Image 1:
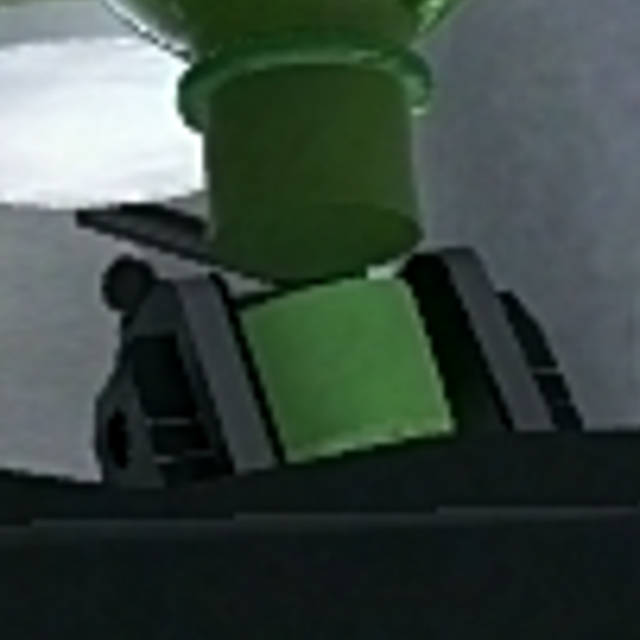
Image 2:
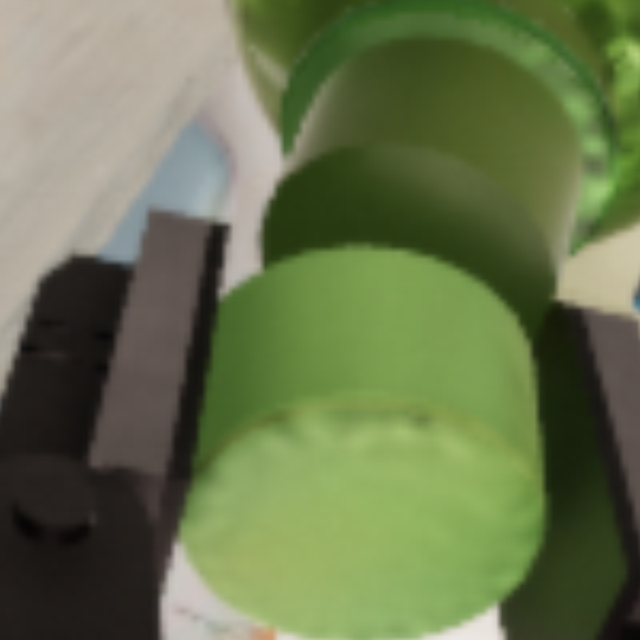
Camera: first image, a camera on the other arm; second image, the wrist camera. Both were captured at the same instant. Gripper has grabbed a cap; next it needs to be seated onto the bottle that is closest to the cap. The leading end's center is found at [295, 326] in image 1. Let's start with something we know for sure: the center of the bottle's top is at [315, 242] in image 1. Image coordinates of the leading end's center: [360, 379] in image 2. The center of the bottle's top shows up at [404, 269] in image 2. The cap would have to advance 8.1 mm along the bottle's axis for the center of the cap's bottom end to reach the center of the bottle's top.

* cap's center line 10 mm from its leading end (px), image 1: [320, 410]
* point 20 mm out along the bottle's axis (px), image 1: [327, 413]
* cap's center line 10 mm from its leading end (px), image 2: [360, 466]
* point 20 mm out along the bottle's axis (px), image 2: [347, 432]
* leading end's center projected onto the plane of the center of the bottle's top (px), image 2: [382, 318]
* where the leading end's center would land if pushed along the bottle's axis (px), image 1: [290, 259]
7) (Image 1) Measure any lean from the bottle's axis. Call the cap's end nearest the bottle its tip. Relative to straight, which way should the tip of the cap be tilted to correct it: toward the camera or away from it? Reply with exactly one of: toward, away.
away
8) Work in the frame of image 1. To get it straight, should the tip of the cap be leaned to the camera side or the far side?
Lean it 3° to the far side.
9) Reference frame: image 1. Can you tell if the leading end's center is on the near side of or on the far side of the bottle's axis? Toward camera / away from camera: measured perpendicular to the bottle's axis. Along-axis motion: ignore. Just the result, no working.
far side
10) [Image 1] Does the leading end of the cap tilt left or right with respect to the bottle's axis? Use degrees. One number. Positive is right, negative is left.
-14
